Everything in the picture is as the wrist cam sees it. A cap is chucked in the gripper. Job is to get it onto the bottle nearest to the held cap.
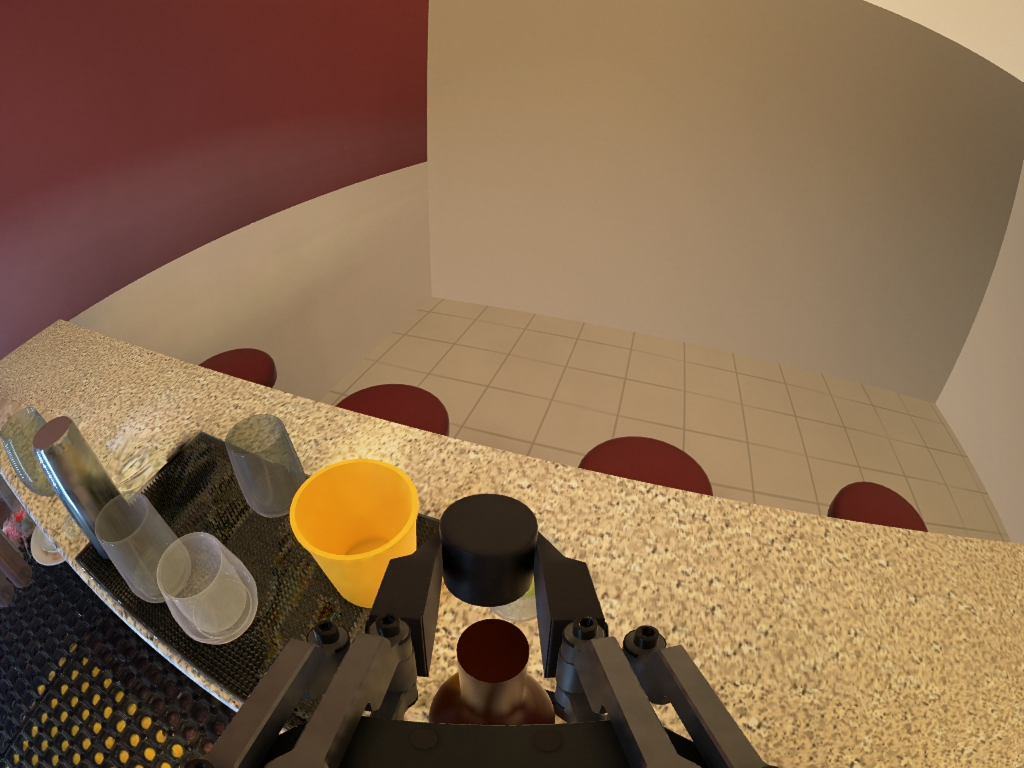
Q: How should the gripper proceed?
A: Swing the cap's top 12° nearer to the camera, pivoting on its bottom. Move the cap 2 mm to the right and 15 mm nearer to the camera. Then guide it straight on.
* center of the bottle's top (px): [493, 649]
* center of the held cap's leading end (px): [488, 573]
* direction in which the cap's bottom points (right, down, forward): [-0.04, 0.92, 0.38]
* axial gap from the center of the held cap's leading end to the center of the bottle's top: 34 mm
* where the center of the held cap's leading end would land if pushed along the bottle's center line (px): [488, 616]
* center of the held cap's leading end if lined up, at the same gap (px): [493, 610]
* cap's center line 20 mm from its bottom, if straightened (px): [488, 539]
